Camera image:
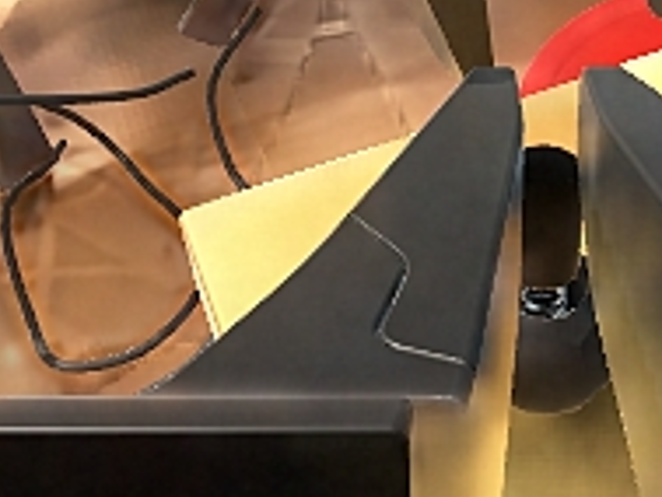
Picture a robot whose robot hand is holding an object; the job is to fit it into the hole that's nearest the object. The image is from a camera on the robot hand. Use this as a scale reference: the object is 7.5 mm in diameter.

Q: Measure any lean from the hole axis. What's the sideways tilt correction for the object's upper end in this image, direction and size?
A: Left, 2°
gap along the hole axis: 4.5 mm
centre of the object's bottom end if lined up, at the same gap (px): (543, 253)
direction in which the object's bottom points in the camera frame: [0.01, 0.90, 0.44]
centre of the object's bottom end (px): (541, 267)
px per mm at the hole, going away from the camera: 7.3
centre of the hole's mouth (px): (544, 282)

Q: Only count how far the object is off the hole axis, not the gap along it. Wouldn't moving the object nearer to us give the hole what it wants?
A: No
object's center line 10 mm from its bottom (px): (544, 186)
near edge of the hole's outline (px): (544, 316)

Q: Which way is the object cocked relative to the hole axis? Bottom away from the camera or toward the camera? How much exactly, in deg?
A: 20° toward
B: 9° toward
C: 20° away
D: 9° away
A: B

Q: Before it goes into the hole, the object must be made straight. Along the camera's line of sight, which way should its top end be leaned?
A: Toward the camera
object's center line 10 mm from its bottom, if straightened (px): (540, 197)
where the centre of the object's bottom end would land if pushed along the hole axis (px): (542, 297)
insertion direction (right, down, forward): [0.06, 0.82, 0.57]
